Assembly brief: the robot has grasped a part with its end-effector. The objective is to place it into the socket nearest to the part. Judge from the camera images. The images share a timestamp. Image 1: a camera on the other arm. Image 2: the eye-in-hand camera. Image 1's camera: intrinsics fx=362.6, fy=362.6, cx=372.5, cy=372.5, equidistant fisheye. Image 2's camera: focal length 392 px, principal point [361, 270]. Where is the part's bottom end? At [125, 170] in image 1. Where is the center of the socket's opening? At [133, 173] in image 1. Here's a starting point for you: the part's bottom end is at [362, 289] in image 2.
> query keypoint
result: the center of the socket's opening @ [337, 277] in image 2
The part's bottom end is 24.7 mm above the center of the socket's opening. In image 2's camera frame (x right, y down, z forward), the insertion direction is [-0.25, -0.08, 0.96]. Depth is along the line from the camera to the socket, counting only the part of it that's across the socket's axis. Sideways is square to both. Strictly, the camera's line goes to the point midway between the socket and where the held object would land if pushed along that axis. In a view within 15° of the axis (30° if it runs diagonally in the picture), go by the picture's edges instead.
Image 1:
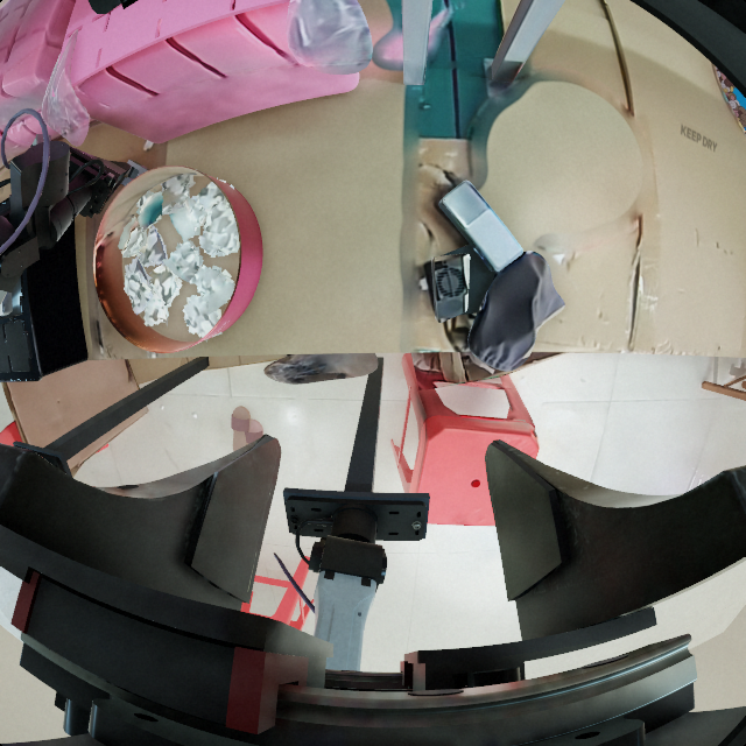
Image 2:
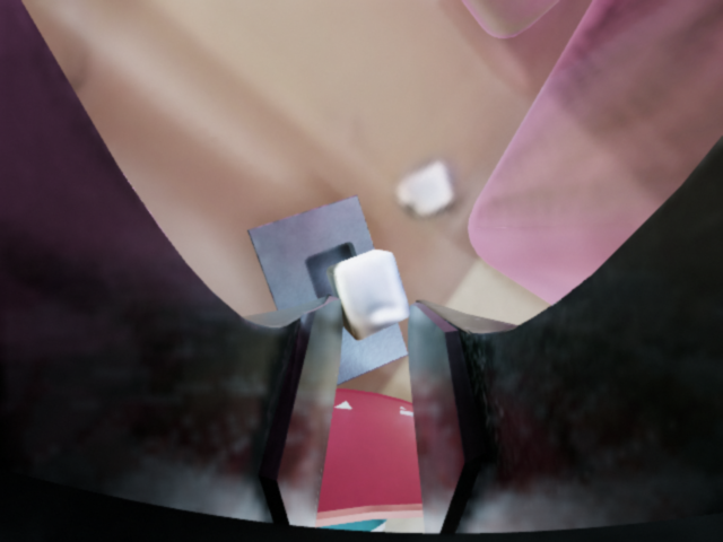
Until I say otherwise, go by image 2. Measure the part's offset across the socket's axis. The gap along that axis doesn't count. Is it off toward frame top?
No
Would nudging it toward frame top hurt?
No
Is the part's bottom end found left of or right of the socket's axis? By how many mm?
right, 3 mm
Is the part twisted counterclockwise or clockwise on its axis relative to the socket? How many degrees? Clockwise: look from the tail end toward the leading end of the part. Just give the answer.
clockwise, 0.8°
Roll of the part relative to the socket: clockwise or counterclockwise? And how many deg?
clockwise, 0.8°
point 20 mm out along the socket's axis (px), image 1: [125, 171]
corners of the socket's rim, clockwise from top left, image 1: [132, 166], [139, 170], [134, 181], [126, 176]
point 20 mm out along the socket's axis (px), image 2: [348, 283]
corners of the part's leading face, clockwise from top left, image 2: [323, 266], [379, 248], [398, 310], [344, 330]
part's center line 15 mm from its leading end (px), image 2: [374, 296]
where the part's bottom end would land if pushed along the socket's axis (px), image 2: [345, 281]
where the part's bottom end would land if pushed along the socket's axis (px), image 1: [134, 172]
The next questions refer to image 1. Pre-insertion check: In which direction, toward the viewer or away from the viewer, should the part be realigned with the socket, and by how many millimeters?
Away from the viewer, 3 mm
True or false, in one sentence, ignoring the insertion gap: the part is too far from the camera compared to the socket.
False, it is not too far from the camera.
